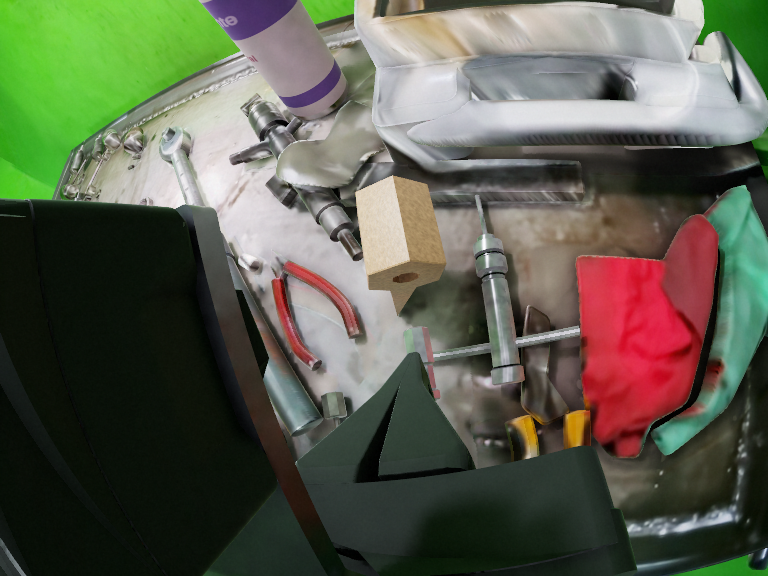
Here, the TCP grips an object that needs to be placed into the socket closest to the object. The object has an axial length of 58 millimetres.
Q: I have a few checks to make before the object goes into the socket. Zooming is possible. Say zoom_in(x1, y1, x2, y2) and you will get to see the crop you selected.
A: zoom_in(350, 250, 480, 380)
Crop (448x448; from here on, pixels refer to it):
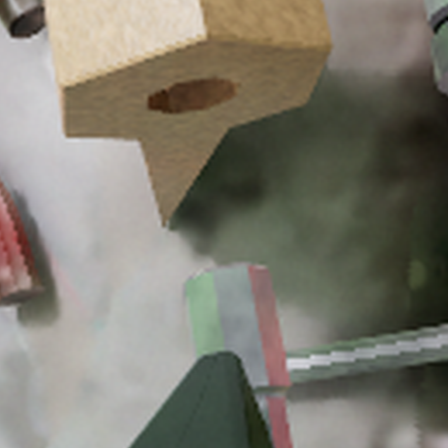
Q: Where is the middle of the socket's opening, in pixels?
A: (192, 96)
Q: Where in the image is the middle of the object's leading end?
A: (224, 275)
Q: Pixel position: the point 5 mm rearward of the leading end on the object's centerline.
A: (230, 310)
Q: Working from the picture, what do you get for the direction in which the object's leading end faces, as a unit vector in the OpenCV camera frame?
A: [-0.14, -0.91, 0.38]
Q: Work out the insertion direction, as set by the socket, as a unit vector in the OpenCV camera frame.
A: [-0.15, -0.94, 0.31]
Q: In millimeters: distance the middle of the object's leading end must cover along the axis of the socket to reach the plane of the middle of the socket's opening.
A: 24.5 mm
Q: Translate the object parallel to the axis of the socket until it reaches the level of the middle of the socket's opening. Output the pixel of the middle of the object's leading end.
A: (193, 105)
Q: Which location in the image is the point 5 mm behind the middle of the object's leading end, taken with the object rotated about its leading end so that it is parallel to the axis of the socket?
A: (231, 311)
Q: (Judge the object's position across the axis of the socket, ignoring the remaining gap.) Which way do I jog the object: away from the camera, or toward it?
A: toward
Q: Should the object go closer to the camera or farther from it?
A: Closer
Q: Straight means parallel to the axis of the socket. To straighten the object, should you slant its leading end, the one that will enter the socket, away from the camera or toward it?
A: toward
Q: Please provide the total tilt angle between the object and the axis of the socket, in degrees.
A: 4°
